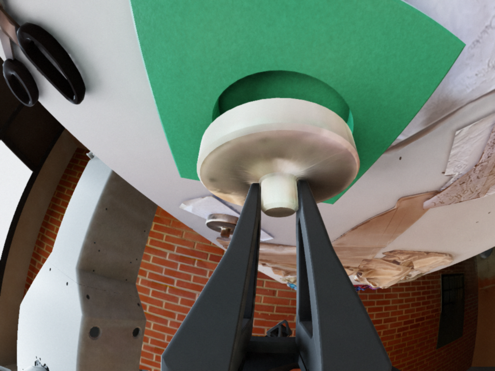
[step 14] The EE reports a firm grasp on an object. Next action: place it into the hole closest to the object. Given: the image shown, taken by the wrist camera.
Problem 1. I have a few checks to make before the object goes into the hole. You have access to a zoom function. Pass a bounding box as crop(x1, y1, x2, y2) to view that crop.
crop(180, 0, 460, 280)
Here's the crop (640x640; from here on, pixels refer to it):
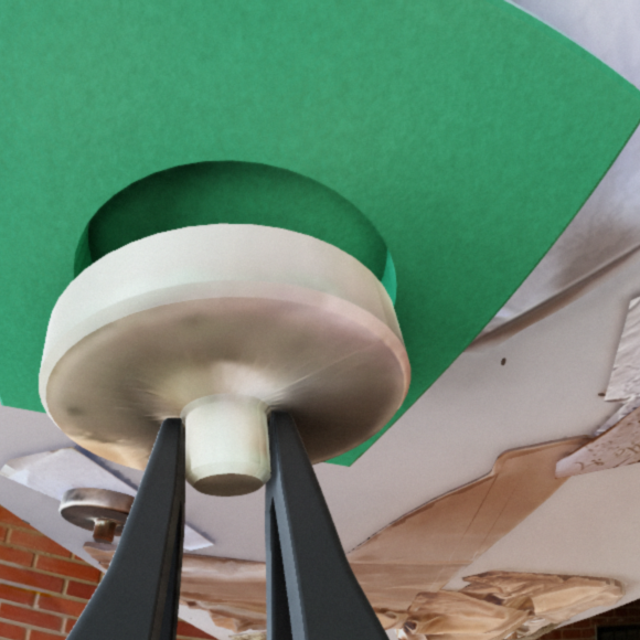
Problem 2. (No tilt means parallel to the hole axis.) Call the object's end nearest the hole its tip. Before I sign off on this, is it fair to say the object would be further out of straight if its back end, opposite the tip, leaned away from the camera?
Yes
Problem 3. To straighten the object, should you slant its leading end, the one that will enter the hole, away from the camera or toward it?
away
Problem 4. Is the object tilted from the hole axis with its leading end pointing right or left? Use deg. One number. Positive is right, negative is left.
-7
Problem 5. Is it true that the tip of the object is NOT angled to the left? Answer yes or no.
no
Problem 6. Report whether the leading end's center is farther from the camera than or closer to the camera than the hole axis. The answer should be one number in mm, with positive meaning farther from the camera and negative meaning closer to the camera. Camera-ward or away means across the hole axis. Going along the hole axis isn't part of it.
-0.2
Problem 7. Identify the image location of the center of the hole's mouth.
[233, 301]
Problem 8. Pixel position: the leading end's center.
[223, 353]
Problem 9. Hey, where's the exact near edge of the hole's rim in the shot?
[244, 161]
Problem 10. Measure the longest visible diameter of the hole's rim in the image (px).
324 px
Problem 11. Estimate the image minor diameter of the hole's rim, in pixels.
228 px
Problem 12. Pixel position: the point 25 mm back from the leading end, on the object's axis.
[227, 472]
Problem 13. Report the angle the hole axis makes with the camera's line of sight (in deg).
47°
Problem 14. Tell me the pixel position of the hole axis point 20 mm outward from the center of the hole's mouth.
[226, 377]
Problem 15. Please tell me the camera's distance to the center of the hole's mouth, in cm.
10.8 cm
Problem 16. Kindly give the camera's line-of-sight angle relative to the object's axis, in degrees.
55°
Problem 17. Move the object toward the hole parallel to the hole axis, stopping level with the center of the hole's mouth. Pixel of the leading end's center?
[228, 300]
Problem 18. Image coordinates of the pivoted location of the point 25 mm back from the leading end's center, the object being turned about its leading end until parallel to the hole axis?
[210, 469]
